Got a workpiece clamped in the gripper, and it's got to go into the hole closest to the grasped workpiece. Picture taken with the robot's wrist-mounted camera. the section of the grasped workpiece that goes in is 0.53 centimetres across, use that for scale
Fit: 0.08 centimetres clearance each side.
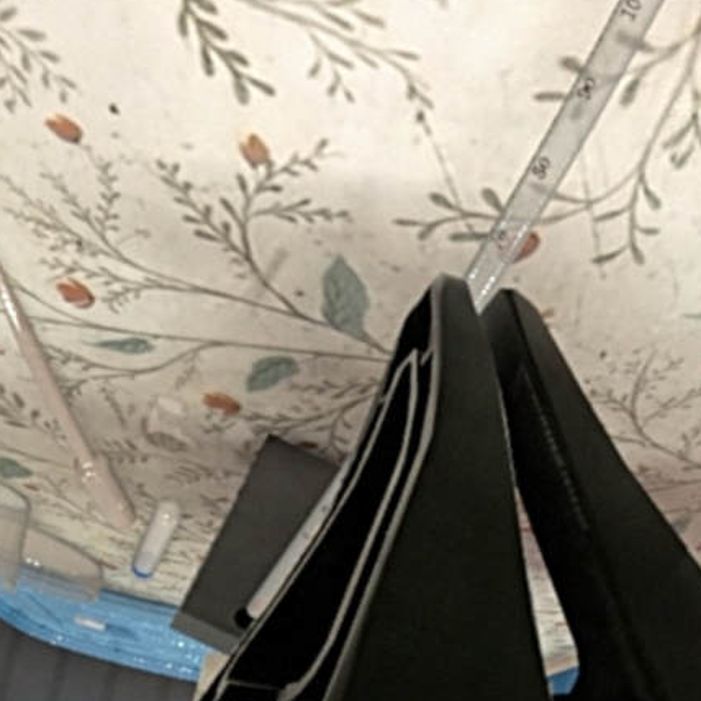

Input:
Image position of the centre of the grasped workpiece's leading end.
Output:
(254, 612)
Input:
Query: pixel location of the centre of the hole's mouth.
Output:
(246, 618)
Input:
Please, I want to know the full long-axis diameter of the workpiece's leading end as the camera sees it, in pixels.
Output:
17 px
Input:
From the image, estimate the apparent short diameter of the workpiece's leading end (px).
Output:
14 px
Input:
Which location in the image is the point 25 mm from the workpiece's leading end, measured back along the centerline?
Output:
(278, 579)
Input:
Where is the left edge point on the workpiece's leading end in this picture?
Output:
(246, 610)
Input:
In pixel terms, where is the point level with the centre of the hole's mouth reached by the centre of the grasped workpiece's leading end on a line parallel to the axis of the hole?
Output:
(254, 612)
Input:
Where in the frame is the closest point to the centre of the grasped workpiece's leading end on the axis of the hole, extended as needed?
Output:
(246, 618)
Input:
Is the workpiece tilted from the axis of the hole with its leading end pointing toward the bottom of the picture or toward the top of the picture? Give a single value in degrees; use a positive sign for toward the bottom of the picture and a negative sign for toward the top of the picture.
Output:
9
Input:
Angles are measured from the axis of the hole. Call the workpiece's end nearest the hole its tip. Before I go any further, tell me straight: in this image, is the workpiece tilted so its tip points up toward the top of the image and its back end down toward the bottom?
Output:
No
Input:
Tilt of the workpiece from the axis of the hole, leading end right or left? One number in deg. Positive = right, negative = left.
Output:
-1
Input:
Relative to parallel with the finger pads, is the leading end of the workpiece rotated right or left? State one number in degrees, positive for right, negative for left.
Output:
0
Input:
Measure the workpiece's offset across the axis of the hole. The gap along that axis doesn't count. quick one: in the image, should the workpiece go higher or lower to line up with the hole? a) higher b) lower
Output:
b
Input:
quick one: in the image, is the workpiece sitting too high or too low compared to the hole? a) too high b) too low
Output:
a
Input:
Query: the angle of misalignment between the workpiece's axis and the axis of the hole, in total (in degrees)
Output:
9°
